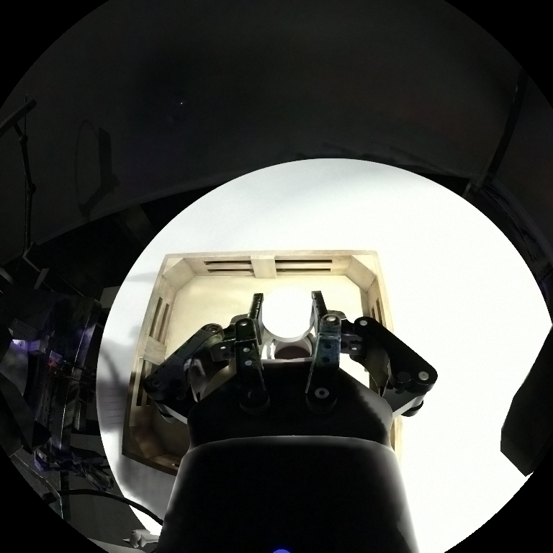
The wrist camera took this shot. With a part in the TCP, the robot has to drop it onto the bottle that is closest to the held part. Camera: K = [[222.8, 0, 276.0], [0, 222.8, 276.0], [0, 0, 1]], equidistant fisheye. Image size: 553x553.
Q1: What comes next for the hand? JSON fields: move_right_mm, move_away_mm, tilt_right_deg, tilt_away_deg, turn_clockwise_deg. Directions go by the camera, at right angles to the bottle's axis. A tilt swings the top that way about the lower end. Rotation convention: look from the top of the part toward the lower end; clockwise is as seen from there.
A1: {"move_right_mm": 0.7, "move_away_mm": -20.8, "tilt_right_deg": 0, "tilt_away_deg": 1, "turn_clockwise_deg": 0}
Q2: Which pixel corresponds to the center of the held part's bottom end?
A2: (288, 316)
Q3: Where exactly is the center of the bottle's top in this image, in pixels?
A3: (292, 349)
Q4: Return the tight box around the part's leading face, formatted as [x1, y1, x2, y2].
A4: [261, 292, 315, 342]
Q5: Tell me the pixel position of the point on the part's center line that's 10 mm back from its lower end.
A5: (288, 311)
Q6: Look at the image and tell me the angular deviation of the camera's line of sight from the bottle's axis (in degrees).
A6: 14°
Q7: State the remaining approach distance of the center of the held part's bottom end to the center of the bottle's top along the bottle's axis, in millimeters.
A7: Hard to tell from nearly end-on: about 12 to 31 mm. A side view would help.
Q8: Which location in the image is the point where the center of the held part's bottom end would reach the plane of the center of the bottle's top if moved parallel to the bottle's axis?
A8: (289, 325)
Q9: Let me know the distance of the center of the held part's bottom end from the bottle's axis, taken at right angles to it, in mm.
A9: 21 mm
